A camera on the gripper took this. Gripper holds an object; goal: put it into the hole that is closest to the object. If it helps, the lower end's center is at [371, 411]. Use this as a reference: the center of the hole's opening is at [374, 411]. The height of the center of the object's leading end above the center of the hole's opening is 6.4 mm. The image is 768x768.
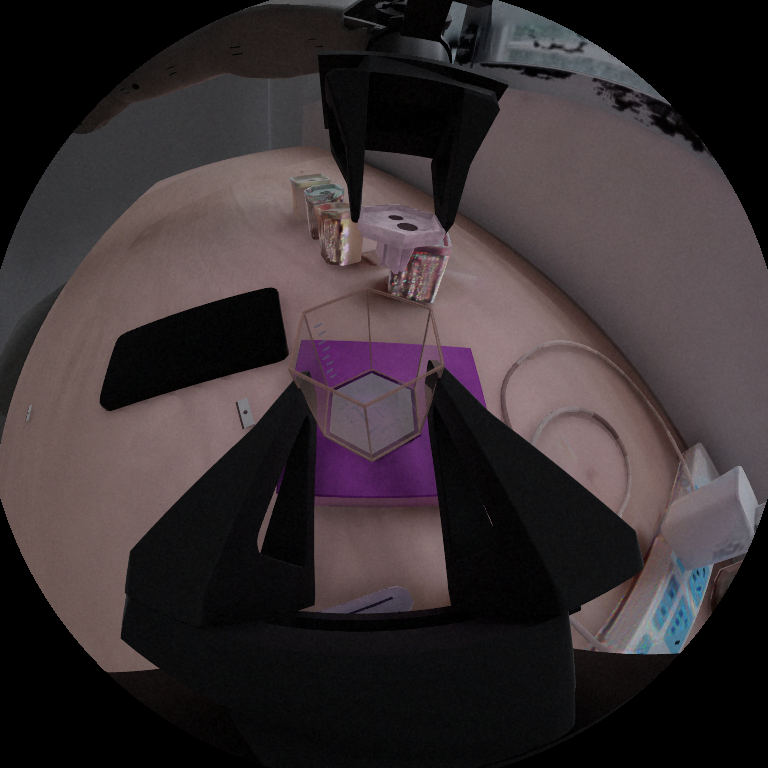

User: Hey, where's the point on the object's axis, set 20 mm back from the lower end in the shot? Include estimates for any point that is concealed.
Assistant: [369, 382]
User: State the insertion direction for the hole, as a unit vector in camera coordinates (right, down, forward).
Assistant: [-0.10, 0.57, 0.81]
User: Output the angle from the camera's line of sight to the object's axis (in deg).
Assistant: 30
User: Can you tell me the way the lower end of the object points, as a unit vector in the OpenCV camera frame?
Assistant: [0.00, 0.58, 0.81]
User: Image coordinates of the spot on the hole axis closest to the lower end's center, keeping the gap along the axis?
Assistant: [375, 403]
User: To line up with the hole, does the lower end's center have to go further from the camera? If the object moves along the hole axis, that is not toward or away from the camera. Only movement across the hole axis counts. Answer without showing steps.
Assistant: yes
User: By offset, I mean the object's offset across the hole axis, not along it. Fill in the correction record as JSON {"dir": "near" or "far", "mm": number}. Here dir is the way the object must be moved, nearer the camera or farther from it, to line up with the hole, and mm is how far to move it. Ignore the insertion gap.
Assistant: {"dir": "far", "mm": 3.9}
